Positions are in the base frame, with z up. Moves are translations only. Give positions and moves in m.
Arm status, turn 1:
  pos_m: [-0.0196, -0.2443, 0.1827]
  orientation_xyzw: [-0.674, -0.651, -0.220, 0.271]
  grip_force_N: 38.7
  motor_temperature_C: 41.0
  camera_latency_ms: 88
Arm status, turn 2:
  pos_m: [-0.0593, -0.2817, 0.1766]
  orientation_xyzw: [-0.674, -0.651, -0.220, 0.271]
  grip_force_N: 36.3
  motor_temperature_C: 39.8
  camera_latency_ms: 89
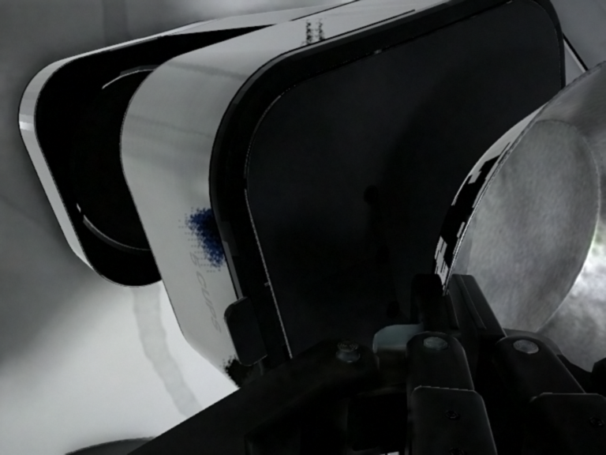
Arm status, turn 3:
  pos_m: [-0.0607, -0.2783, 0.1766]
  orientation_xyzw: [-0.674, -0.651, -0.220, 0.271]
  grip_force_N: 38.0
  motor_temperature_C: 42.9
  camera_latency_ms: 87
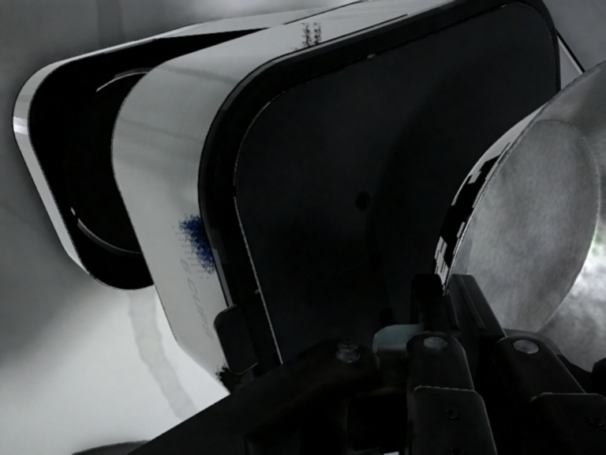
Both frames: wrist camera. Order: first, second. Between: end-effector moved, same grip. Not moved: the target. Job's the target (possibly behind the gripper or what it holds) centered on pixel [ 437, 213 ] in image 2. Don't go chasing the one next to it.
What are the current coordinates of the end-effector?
[-0.0607, -0.2783, 0.1766]
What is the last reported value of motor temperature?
42.9 C
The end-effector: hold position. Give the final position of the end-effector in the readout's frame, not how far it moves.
[-0.0607, -0.2783, 0.1766]
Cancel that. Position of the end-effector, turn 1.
[-0.0196, -0.2443, 0.1827]
